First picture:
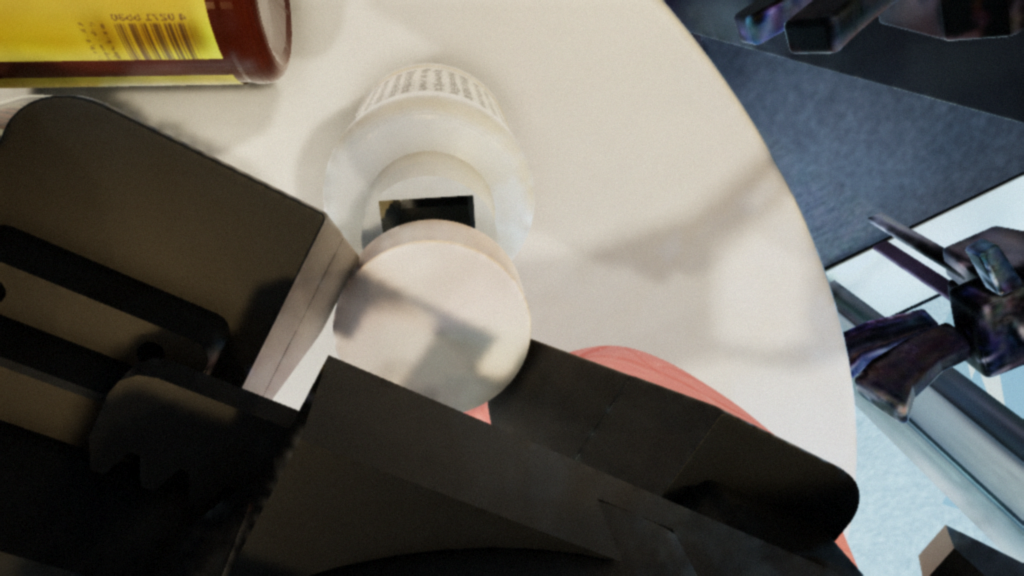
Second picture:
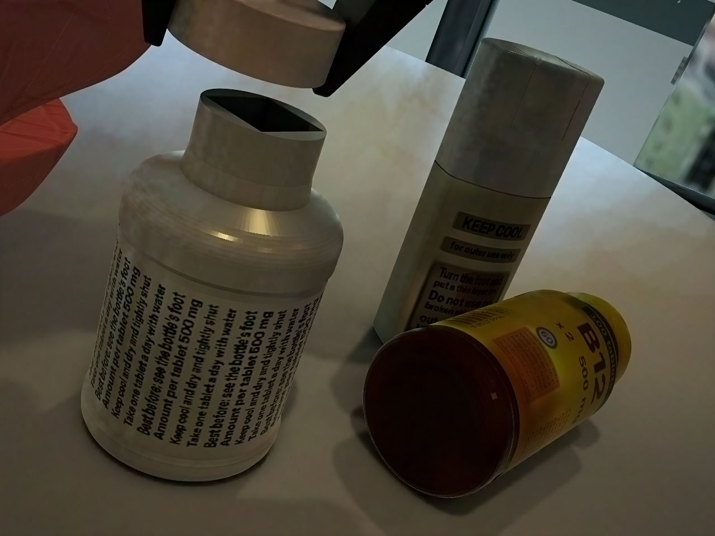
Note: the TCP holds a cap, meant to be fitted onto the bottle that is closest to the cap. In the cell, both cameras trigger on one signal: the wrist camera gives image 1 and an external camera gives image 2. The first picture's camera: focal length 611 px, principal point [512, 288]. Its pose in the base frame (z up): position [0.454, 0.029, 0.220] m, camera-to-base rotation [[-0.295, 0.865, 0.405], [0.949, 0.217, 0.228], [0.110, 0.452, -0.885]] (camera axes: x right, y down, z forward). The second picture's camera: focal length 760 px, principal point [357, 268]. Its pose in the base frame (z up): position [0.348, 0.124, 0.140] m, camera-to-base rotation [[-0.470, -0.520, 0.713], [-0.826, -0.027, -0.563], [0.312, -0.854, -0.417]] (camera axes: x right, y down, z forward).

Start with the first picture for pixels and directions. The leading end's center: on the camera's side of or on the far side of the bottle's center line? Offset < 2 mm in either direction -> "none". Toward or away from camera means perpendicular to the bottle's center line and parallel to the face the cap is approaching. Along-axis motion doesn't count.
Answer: far side
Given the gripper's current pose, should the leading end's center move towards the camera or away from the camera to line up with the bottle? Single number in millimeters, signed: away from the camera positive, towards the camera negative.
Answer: -10.5
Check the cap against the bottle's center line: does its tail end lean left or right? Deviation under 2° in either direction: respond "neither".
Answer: neither
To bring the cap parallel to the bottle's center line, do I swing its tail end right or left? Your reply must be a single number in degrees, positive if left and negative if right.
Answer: -1
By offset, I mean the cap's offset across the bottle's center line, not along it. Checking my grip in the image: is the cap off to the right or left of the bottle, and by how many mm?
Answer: Right, 1.2 mm
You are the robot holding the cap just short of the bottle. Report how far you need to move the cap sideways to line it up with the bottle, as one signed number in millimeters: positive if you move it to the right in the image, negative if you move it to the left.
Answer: -1.2 mm
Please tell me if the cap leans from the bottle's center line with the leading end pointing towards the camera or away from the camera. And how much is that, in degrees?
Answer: 4° away
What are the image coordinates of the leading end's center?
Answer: [434, 305]
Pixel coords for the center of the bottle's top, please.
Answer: [430, 241]
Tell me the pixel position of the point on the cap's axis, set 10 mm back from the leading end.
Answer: [434, 325]
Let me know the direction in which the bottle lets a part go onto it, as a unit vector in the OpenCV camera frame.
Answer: [-0.11, -0.45, 0.89]
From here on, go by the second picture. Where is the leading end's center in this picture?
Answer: [248, 50]
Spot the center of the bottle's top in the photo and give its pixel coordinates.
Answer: [264, 113]
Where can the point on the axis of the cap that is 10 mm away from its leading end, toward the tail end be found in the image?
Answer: [261, 10]
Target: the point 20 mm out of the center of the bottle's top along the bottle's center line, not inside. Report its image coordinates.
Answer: [287, 31]
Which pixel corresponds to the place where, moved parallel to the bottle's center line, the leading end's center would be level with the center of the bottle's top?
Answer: [236, 96]
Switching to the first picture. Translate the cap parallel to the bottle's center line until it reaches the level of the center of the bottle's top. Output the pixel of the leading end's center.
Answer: [435, 282]
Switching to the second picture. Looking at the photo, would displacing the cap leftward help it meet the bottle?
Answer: No
